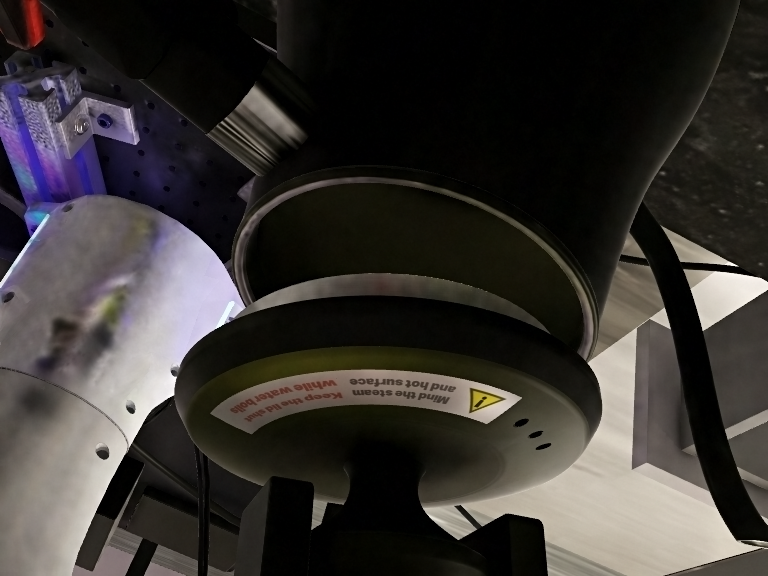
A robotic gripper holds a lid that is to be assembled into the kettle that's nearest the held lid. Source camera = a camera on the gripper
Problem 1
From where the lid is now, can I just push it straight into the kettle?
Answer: No. Tilt the lid's rear end 13° to the left and 3° nearer to the camera, pivoting on its leading end. Then slide it straight in.
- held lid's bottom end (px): [388, 368]
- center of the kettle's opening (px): [405, 316]
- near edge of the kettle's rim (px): [442, 194]
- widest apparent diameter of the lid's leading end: 339 px
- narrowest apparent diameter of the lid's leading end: 162 px
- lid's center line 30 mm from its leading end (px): [382, 515]
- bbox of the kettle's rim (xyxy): [242, 185, 583, 410]
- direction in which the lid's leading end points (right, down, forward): [0.04, -0.83, 0.56]
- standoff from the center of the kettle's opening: 14.7 mm
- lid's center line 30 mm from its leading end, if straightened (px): [348, 505]
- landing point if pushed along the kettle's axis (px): [405, 314]
